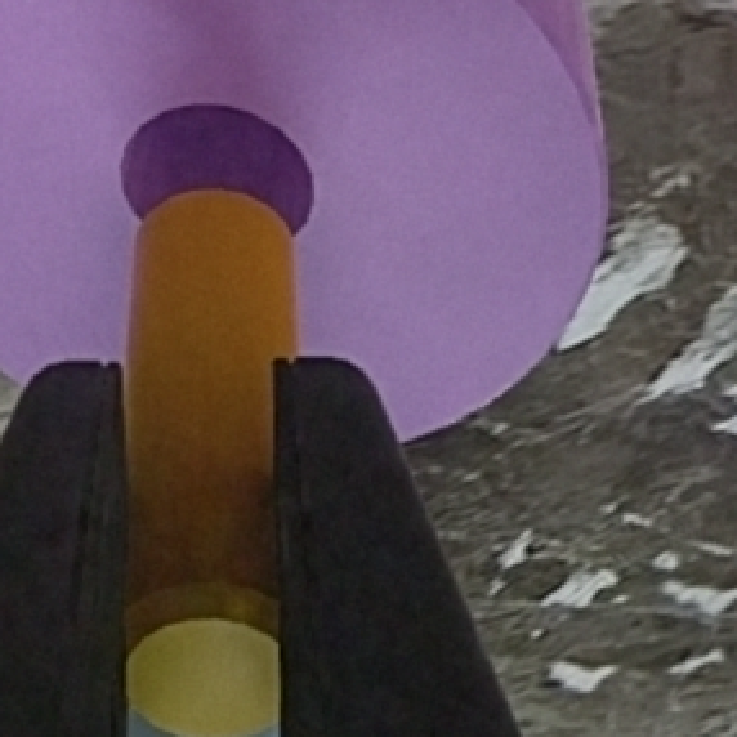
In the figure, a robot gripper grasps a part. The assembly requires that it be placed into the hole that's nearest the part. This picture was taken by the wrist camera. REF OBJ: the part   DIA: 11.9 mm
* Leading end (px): (213, 242)
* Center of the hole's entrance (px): (216, 183)
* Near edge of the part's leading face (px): (224, 177)
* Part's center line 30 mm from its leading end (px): (210, 645)
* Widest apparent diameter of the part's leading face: 161 px
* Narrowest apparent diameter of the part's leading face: 127 px
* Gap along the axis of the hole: 3.9 mm
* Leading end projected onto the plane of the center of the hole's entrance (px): (220, 203)

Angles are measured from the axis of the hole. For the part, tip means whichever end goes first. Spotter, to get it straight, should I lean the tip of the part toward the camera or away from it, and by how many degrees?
Toward the camera, 2.1°

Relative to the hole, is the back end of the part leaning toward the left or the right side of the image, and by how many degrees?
Toward the right side, 6.7 degrees

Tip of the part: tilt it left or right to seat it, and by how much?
Right by 6.7°

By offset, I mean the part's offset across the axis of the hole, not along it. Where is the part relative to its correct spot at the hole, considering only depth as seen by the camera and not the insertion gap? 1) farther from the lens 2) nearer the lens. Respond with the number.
1
